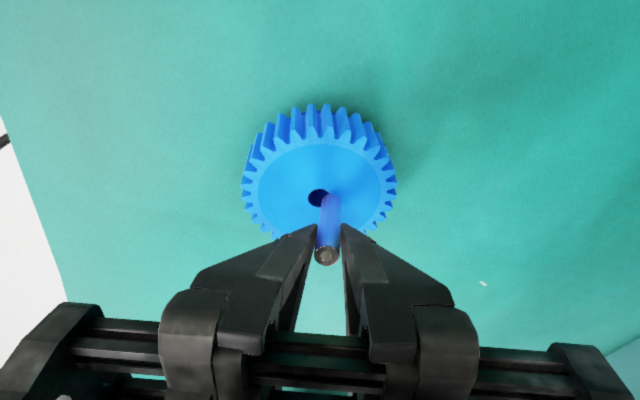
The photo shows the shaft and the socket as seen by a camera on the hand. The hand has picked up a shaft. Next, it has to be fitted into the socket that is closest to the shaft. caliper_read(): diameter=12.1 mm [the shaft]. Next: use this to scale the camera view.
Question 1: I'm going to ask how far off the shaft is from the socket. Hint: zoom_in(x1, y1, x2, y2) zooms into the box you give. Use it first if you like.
zoom_in(270, 140, 380, 250)
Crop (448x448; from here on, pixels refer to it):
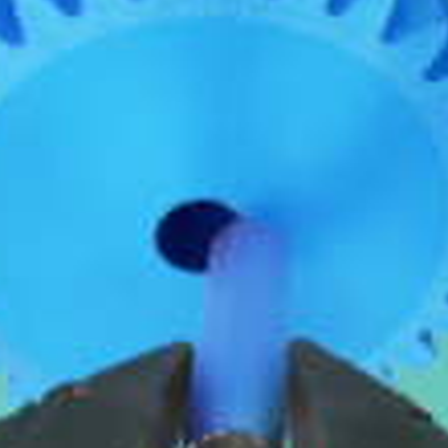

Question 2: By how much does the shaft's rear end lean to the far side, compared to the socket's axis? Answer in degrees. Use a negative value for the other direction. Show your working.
If it were straight, the shaft would be seen about 40° from end-on
It's seen about 28° from end-on
Its rear end leans 40 - 28 = 12° to the near side, so its leading end points to the far side
=> -12

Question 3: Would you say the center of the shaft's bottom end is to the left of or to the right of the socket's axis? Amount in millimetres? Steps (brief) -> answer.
Leading end at (250, 253), socket at (202, 237)
Gap along the axis ≈ 4.1 mm
Pushed straight in, it lands at (248, 236)
Its miss has a component of 46.5 px right
Scale that way ≈ 6.5 px/mm
Offset = 46.5 / 6.5 = 7.2 mm
=> Right, 7.2 mm

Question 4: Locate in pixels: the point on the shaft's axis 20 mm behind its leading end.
(244, 322)

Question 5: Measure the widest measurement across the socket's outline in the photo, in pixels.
91 px

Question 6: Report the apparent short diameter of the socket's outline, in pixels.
70 px

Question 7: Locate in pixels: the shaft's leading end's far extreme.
(252, 288)

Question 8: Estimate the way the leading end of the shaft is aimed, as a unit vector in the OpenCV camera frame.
[0.08, -0.47, 0.88]

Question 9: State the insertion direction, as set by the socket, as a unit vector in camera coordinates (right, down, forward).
[-0.04, -0.63, 0.77]

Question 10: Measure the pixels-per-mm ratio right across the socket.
6.5

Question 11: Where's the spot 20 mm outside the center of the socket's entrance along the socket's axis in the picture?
(207, 326)

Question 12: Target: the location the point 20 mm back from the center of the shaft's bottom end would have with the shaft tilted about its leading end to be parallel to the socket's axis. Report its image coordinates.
(259, 345)

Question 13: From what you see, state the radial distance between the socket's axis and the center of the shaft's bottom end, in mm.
7.2 mm
